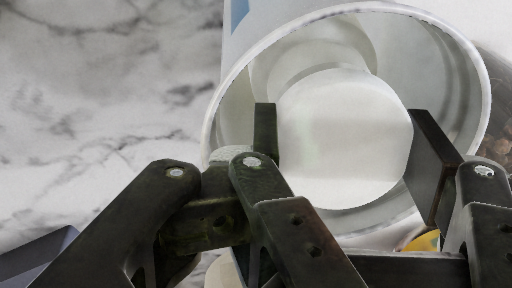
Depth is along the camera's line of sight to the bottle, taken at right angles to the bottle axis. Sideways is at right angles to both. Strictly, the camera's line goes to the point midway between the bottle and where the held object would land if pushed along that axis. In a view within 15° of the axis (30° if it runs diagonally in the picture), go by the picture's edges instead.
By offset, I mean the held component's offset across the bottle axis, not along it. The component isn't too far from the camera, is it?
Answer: No, it isn't.
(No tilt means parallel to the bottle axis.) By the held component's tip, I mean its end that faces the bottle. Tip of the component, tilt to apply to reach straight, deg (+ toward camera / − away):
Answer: 12°
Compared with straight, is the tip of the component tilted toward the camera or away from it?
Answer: The tip is tilted 12° away from the camera.
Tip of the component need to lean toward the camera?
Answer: Yes
